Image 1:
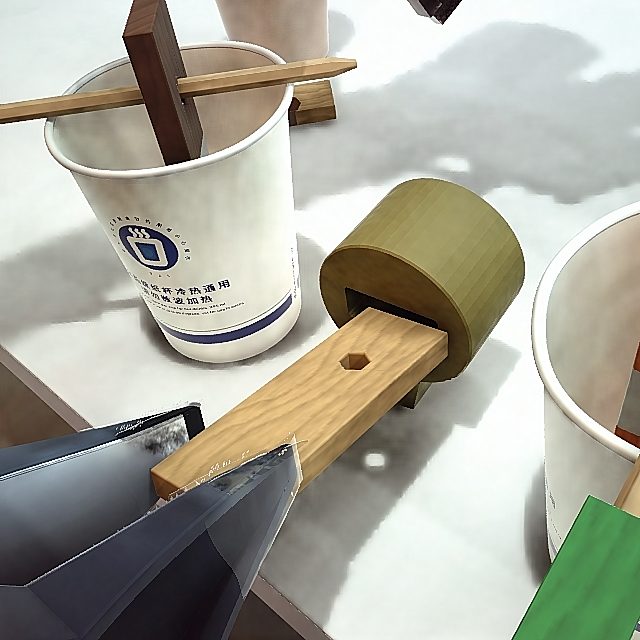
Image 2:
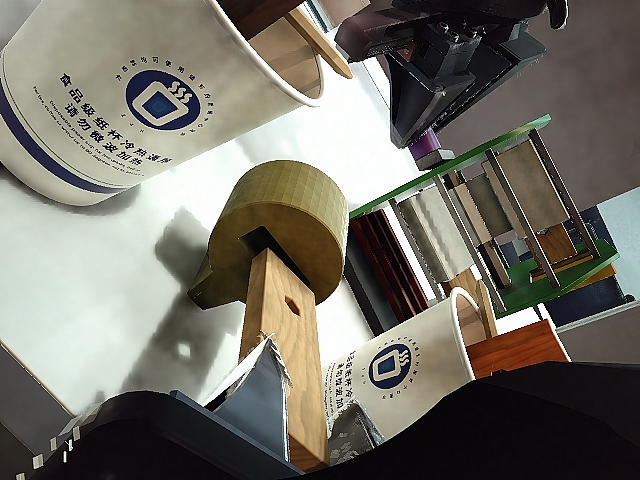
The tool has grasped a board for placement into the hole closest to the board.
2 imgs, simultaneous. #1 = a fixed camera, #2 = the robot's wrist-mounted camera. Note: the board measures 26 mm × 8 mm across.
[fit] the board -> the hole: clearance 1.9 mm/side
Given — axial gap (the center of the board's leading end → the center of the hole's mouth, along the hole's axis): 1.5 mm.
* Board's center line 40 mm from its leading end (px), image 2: (282, 341)
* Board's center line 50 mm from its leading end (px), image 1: (288, 429)
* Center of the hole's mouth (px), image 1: (390, 318)
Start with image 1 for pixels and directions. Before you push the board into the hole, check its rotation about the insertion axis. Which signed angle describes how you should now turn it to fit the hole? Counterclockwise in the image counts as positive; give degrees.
-6°
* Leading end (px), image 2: (283, 277)
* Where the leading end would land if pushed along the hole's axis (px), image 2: (284, 274)
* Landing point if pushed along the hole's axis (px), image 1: (410, 326)
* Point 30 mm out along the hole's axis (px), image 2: (258, 318)
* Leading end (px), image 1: (407, 330)
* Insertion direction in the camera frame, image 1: [0.57, -0.64, 0.52]
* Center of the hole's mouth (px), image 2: (275, 262)
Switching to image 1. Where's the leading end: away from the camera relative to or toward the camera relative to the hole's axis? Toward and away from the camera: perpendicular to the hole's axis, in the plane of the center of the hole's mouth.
Toward
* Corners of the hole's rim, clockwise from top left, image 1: (344, 286), (437, 321), (438, 351), (348, 315)
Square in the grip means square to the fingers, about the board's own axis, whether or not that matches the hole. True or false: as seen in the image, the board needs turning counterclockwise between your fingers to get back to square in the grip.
True
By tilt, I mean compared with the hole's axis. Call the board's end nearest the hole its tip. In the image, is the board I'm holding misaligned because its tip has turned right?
Yes
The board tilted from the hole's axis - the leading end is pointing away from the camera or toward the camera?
Away
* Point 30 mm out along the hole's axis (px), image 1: (330, 392)
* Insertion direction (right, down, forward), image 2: [0.10, -0.55, 0.83]
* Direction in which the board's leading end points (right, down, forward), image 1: [0.63, -0.45, 0.63]
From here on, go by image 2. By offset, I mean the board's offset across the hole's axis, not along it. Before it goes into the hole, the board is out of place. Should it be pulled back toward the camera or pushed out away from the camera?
Pulled back
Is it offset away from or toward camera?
Away
